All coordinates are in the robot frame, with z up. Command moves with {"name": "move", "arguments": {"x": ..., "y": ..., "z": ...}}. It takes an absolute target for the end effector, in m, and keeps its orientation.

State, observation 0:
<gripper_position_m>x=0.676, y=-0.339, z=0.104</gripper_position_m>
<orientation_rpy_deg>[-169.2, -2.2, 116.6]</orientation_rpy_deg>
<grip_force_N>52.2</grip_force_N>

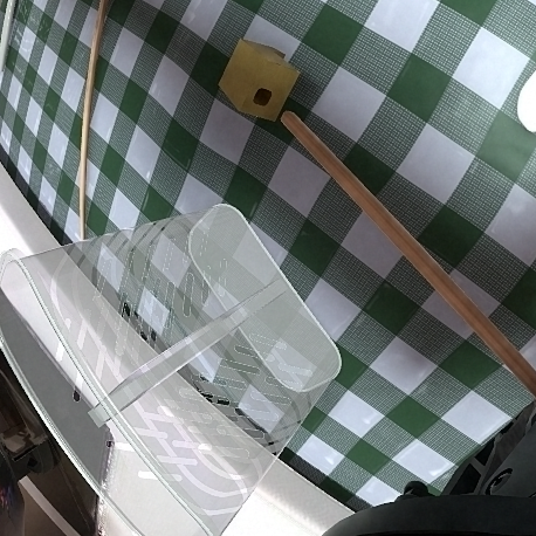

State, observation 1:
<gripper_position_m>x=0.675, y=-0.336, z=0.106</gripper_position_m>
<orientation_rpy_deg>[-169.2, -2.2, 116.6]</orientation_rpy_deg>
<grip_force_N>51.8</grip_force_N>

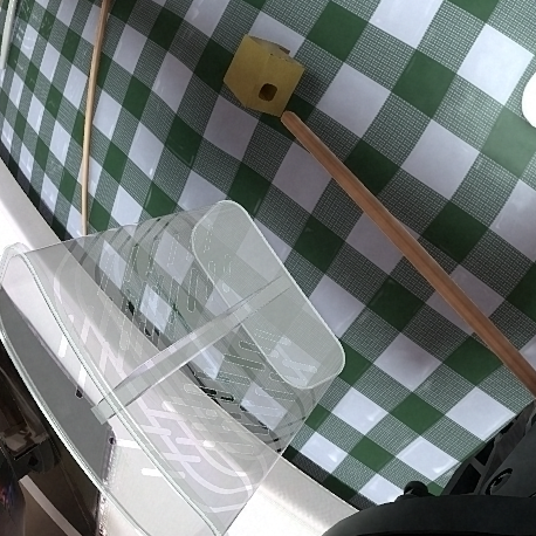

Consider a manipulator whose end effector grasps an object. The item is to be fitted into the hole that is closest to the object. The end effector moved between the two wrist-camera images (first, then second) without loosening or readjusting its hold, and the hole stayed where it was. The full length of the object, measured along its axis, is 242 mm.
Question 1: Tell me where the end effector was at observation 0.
x=0.676, y=-0.339, z=0.104
